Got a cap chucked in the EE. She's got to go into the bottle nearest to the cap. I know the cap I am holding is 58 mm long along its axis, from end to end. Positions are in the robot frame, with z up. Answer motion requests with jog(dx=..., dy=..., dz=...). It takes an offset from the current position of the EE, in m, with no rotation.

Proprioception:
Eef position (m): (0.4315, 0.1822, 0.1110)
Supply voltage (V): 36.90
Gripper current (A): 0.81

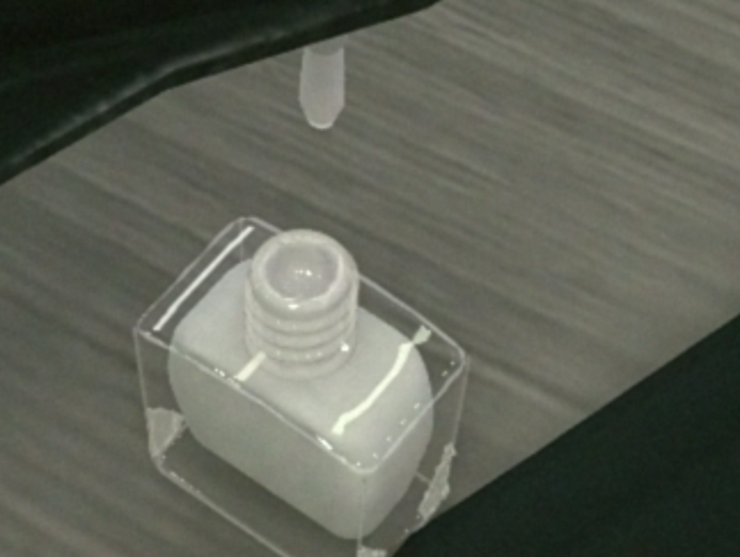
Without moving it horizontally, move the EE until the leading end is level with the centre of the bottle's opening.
jog(dx=0.0000, dy=0.0000, dz=-0.0183)
